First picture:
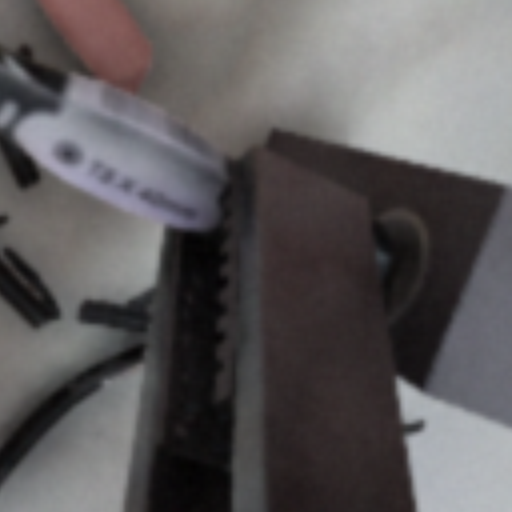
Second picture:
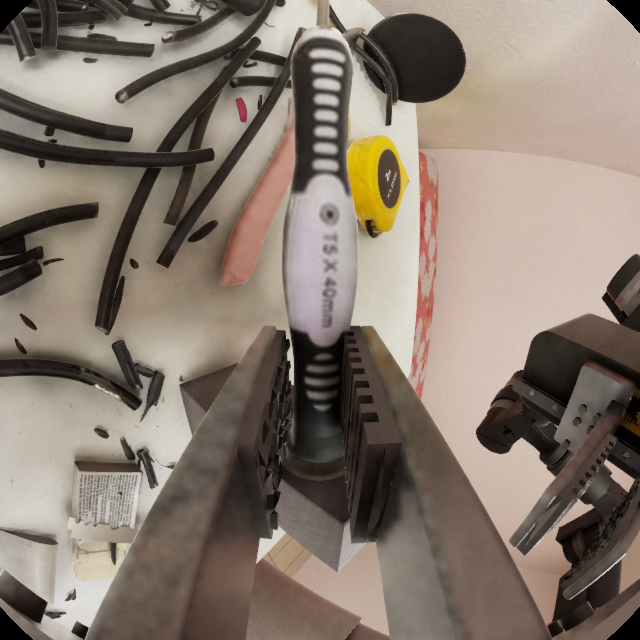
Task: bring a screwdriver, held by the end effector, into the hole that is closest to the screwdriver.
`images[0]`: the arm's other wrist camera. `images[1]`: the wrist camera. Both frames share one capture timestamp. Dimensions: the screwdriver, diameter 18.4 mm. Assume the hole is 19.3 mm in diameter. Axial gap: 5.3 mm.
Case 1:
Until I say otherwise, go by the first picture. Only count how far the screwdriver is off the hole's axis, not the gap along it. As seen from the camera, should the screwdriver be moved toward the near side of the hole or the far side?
far
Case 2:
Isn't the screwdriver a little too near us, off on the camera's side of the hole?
Yes
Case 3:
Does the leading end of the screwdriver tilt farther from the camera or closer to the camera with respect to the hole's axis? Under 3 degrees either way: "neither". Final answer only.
neither
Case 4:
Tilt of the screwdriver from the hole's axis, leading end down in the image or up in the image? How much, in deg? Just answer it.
1 degree down
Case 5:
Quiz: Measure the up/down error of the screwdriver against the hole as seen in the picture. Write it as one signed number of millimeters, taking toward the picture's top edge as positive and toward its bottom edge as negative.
-1.9 mm
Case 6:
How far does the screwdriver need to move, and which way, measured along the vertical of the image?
1.9 mm toward the top
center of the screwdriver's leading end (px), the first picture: (361,269)
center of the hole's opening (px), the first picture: (383,268)
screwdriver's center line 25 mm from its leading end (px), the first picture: (246,213)
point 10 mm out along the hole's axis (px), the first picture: (341,248)
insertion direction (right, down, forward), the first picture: [0.78, 0.44, 0.44]
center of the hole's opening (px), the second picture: (318,450)
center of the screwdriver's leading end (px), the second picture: (318,443)
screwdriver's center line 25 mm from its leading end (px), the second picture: (319,360)
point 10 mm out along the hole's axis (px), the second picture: (319,424)
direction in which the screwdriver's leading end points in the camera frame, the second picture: [-0.01, 0.95, 0.30]
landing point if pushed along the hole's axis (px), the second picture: (318,456)
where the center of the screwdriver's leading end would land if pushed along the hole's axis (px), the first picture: (383,280)
